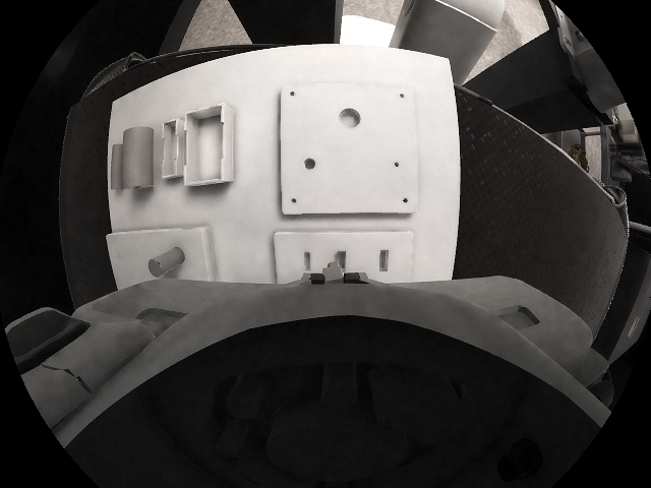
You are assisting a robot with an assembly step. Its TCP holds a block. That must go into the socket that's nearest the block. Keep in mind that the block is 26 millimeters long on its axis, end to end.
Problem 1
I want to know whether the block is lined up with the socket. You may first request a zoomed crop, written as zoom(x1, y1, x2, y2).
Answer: zoom(280, 200, 390, 310)
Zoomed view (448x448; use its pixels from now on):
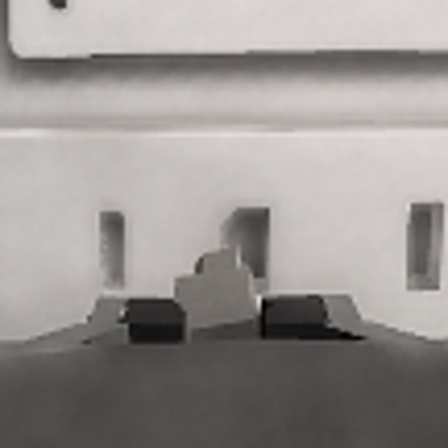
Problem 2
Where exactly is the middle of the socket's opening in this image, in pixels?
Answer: [244, 252]
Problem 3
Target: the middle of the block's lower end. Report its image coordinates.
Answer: [224, 290]
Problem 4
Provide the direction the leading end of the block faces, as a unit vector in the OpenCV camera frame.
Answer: [0.02, -0.44, 0.90]
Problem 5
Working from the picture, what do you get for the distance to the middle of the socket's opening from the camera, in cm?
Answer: 19.0 cm
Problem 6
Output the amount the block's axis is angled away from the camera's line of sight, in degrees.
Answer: 33°
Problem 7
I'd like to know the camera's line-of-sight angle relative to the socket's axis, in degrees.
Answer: 18°
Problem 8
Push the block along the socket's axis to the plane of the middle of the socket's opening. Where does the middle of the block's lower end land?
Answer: [220, 247]
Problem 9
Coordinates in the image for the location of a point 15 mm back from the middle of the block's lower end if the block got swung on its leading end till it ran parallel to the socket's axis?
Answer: [226, 322]
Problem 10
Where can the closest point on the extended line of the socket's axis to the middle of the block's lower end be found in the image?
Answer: [251, 295]
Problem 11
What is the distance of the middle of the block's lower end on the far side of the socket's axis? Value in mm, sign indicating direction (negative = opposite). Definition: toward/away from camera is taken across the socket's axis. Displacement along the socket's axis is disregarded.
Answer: -1.7
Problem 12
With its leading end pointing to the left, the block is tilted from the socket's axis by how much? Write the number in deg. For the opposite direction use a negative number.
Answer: -2
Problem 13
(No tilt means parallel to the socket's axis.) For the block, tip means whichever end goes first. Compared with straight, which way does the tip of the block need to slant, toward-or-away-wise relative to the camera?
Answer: Away from the camera
